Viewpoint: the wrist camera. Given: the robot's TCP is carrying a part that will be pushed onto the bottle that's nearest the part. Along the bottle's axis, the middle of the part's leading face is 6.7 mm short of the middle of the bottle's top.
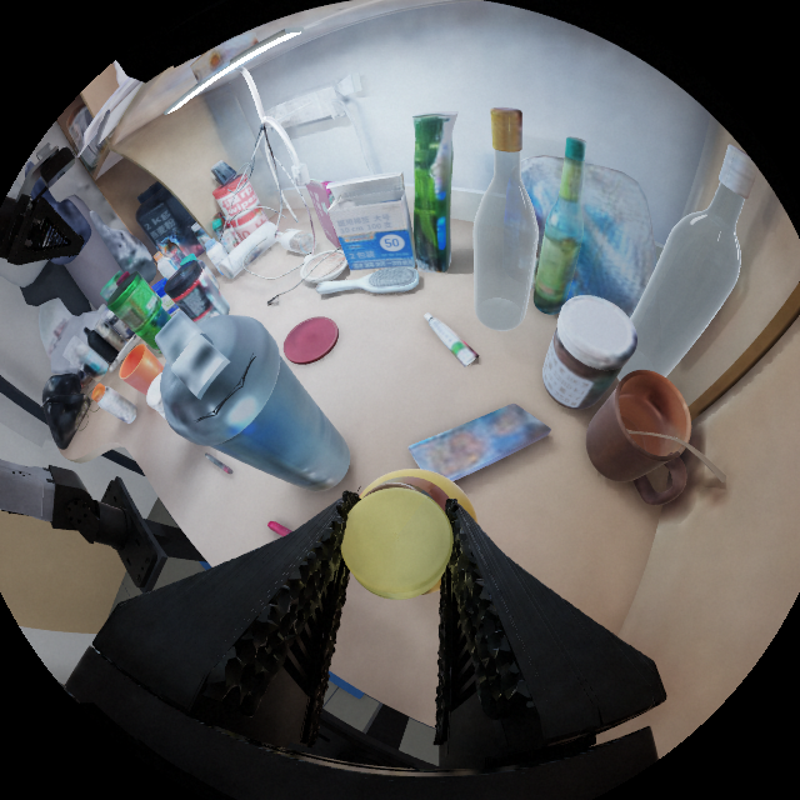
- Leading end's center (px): (398, 551)
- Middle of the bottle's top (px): (390, 518)
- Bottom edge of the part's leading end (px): (397, 600)
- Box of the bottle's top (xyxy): [355, 483, 428, 554]
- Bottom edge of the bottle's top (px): (390, 555)
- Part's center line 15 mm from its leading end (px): (396, 538)
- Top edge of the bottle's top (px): (391, 482)
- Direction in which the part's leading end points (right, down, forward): [0.03, 0.67, 0.74]
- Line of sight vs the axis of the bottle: 13°
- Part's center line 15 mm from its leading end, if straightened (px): (388, 550)
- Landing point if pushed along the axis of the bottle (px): (401, 552)
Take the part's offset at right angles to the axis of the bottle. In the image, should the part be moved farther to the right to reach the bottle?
No
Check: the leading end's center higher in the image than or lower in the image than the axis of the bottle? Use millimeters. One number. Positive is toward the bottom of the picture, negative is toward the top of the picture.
12
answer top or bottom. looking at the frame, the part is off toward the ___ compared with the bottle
bottom
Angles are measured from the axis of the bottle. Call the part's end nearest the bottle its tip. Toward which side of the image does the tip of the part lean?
Left
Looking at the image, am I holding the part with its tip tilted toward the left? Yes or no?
Yes
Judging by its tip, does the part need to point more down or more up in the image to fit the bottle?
up
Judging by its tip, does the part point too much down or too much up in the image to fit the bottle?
down
